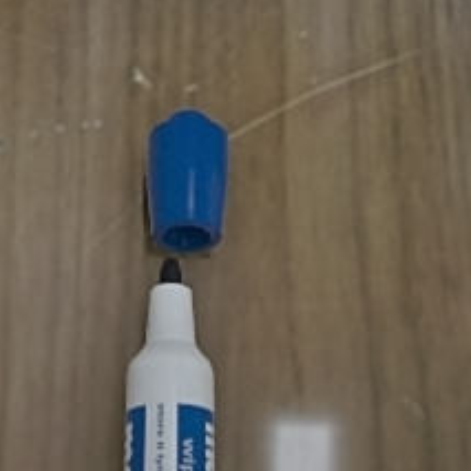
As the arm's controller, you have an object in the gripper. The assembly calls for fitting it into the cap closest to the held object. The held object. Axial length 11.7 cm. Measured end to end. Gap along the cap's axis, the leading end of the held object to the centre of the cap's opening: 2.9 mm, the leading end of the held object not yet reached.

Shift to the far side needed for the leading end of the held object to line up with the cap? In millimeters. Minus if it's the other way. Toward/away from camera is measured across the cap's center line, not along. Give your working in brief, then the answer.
Leading end at (168, 255), cap at (186, 238)
Gap along the axis ≈ 2.9 mm
Pushed straight in, it lands at (168, 243)
Its miss has a component of 5.4 px to the far side
Scale that way ≈ 2.07 px/mm
Offset = 5.4 / 2.07 = 2.6 mm
Final answer: -2.6
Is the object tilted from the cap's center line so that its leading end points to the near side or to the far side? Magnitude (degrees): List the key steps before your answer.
Leading end at (168, 255)
30 mm back along its center line: (167, 386)
If it were straight, that would be at (165, 387)
The difference has a component of 0.9 px to the near side
At about 1.3 px/mm, that's 0.9 / 1.3 = 0.7 mm
Its rear end leans asin(0.7 / 30) = 1° that way, so its leading end points to the far side
Final answer: far side, 1°
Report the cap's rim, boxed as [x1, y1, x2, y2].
[162, 226, 211, 249]
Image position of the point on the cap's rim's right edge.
(211, 238)
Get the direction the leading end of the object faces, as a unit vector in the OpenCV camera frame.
[0.02, -0.97, 0.25]
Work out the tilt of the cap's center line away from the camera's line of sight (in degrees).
64°
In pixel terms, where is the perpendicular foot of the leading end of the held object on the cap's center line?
(186, 250)
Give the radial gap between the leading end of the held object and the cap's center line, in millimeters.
4.6 mm
